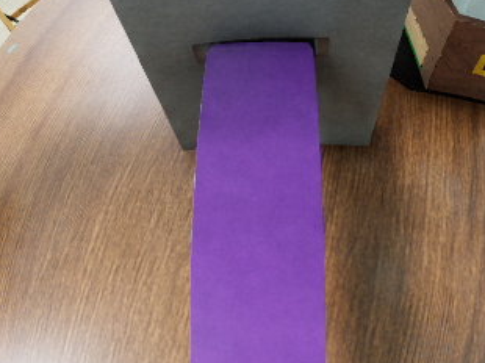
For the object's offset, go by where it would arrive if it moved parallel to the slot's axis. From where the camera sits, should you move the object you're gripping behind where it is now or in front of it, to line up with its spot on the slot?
Behind

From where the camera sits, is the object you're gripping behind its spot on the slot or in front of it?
In front

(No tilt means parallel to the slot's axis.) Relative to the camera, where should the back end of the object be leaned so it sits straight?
Toward the camera

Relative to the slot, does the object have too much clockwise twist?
Yes.
